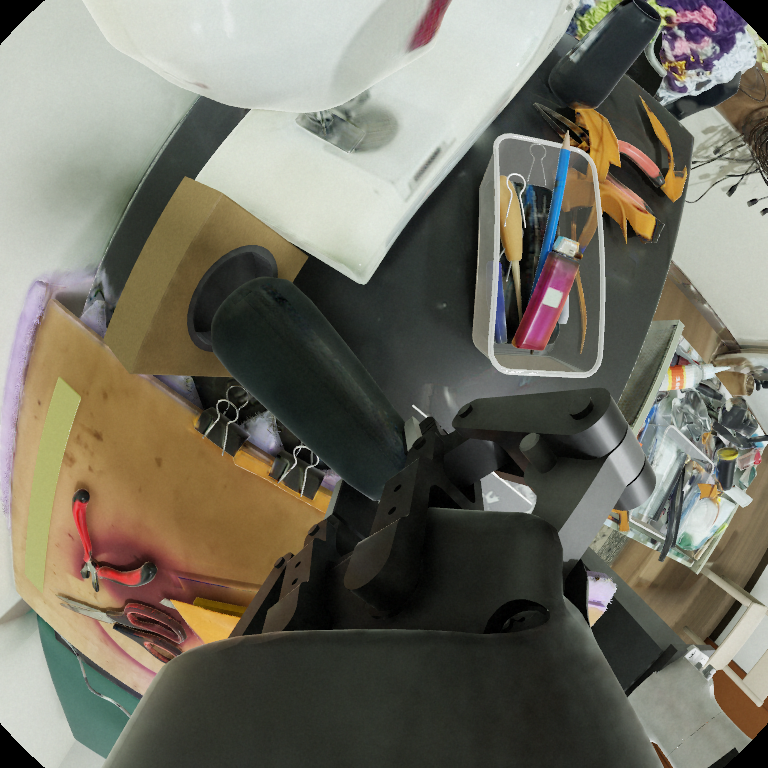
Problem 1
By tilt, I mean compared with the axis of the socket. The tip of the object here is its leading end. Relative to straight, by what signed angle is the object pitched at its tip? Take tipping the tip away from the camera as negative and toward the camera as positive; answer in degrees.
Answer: +9°
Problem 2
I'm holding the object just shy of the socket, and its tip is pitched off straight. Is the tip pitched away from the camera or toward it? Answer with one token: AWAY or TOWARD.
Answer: TOWARD
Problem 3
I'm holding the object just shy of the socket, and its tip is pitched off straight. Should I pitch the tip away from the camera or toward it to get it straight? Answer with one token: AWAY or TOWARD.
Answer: AWAY
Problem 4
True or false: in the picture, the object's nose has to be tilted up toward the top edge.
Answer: False
